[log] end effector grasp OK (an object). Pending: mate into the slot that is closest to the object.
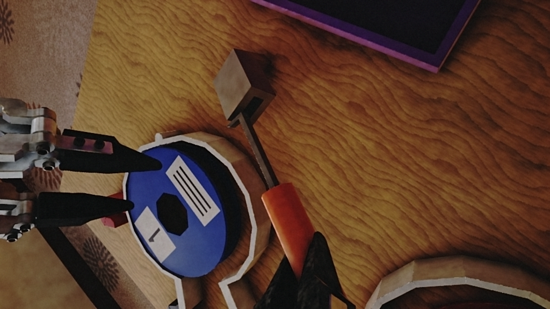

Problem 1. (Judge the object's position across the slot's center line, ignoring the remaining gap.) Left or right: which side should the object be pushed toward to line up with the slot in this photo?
right
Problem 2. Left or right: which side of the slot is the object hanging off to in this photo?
left
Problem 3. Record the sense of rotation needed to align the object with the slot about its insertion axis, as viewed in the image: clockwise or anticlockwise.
anticlockwise
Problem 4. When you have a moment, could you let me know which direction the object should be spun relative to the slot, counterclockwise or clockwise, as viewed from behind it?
Counterclockwise
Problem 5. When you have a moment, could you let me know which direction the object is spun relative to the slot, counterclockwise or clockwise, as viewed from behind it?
Clockwise
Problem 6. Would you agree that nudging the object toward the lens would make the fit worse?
No
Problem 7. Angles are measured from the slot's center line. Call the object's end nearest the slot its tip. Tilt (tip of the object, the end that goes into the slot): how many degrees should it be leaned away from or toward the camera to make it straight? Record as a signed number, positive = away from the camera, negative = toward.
15°
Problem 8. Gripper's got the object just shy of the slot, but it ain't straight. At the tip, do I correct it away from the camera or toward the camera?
Away
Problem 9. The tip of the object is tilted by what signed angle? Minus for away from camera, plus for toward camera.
+15°
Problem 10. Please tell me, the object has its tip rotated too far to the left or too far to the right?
Too far to the left.
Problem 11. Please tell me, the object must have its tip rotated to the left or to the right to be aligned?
To the right.
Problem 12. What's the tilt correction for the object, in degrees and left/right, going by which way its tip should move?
2° right
